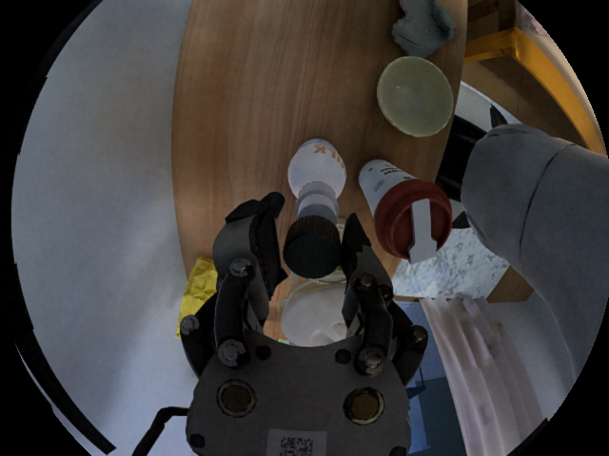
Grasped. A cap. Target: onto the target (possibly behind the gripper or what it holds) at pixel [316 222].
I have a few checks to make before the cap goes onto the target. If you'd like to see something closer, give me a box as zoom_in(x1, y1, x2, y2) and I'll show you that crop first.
zoom_in(250, 190, 350, 290)
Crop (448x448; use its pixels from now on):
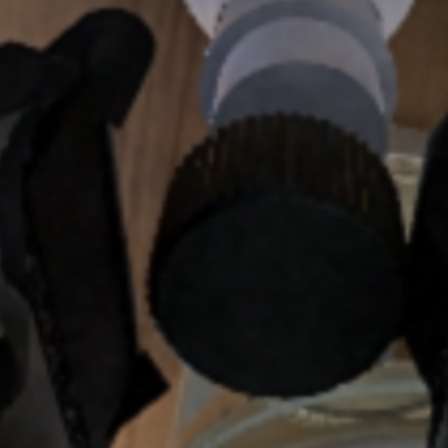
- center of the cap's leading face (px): (282, 218)
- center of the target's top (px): (298, 144)
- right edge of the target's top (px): (388, 146)
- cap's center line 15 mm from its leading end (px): (280, 285)
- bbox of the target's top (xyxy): [208, 61, 387, 220]
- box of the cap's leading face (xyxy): [164, 110, 401, 313]
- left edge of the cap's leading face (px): (164, 215)
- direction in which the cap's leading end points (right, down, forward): [0.05, -0.48, 0.87]
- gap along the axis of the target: 15.8 mm
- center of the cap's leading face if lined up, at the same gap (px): (297, 200)
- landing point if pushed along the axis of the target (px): (284, 161)
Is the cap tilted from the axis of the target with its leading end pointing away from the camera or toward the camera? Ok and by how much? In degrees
0 degrees
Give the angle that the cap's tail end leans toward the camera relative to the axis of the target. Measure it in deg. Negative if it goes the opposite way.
0
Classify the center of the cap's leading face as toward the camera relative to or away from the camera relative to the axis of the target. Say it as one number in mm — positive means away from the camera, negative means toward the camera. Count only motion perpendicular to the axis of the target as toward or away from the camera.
+2.9
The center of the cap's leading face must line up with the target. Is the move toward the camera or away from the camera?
toward
